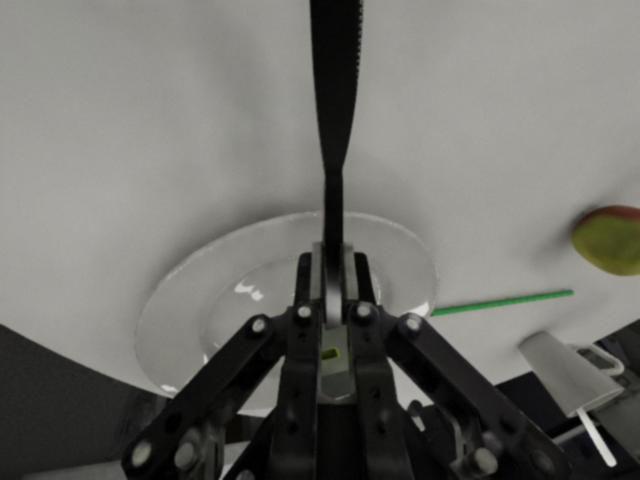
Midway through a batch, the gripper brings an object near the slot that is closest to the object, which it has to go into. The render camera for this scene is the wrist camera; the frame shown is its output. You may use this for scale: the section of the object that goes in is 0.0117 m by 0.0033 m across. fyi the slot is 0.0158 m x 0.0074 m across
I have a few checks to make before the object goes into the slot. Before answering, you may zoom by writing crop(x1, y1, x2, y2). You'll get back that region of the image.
crop(280, 280, 390, 390)
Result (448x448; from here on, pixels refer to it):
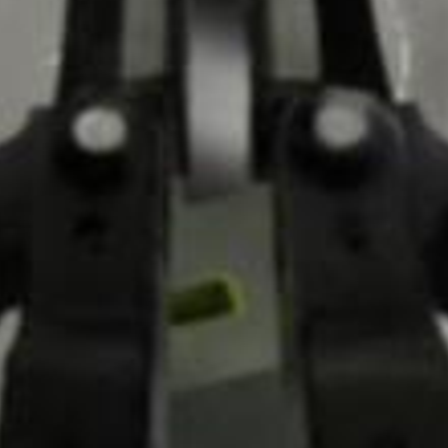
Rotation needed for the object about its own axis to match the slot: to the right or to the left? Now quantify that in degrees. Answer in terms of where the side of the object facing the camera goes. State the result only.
Right, 2°
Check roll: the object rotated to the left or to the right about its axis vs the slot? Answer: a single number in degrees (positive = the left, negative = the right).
2
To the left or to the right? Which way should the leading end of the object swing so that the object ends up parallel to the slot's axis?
Left
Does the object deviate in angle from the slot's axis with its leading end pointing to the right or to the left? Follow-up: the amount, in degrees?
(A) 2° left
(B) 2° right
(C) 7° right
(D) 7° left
C
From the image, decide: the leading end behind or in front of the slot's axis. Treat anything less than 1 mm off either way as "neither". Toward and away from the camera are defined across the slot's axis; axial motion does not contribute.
neither
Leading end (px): [212, 192]
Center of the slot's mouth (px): [191, 303]
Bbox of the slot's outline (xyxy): [146, 277, 236, 331]
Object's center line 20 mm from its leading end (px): [212, 117]
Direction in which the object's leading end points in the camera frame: [0.03, 0.80, 0.60]
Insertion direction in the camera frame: [-0.09, 0.80, 0.59]
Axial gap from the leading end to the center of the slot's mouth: 34.4 mm
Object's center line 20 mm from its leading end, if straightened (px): [227, 116]
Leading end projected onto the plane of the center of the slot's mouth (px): [190, 303]
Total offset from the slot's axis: 0.1 mm
